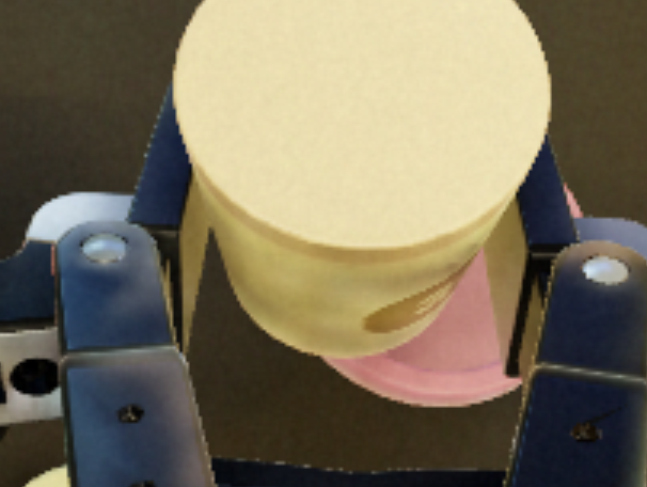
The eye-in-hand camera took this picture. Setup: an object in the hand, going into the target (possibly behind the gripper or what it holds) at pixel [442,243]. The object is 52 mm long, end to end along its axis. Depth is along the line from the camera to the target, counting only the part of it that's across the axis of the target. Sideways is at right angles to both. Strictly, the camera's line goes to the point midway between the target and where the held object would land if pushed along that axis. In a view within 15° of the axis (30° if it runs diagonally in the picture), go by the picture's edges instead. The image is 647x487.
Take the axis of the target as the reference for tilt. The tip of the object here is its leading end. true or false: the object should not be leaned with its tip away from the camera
true
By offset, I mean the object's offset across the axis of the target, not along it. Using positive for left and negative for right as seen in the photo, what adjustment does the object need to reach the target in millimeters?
-14 mm
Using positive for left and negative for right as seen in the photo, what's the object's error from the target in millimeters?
+14 mm
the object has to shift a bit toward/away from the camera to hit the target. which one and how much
away, 12 mm
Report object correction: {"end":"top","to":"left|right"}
{"end":"top","to":"right"}
